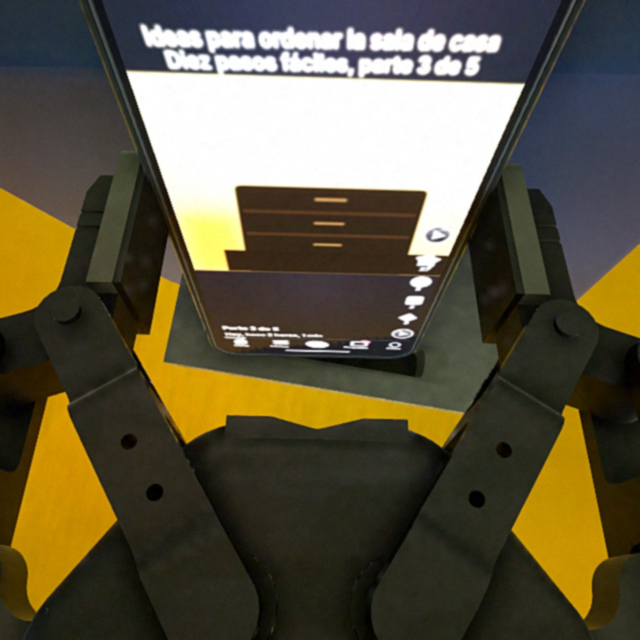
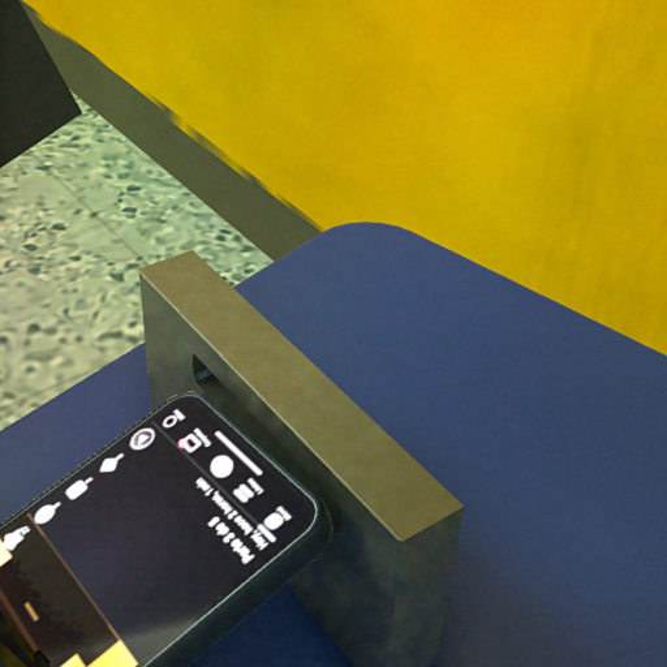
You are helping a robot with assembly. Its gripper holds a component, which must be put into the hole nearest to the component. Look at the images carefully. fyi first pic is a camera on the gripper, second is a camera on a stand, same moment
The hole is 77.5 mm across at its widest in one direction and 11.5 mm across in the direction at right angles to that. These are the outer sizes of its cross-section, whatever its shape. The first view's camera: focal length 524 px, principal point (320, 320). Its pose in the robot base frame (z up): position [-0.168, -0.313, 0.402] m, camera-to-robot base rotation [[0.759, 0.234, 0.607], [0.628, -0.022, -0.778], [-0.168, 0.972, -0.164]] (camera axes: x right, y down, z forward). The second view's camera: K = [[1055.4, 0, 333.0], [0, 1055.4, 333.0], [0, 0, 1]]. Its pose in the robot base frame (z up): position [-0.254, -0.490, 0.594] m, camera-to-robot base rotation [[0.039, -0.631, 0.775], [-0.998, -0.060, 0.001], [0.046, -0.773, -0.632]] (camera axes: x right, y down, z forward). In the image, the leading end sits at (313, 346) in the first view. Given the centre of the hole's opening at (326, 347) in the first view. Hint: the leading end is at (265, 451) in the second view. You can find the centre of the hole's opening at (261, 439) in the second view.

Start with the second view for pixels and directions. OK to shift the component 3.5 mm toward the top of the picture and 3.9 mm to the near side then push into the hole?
Not yet. That move goes the wrong way. Tilt the component's back end 13° toward the top of the picture and 12° to the near side, pivoting on its leading end. Twist it 8° clockwise, as seen from its back end. Move the component 3.5 mm toward the top of the picture and 3.9 mm to the far side. Then push it straight in.
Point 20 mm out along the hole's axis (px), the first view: (328, 340)
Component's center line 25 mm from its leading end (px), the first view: (315, 316)
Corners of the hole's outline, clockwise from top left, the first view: (232, 316), (426, 349), (422, 378), (226, 345)
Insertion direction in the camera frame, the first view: [-0.02, 0.16, 0.99]
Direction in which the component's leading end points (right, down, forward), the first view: [-0.03, 0.45, 0.89]
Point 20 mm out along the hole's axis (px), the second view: (201, 467)
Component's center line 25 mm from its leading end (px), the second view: (195, 506)
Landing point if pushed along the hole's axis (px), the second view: (271, 448)
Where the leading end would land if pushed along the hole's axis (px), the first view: (313, 347)
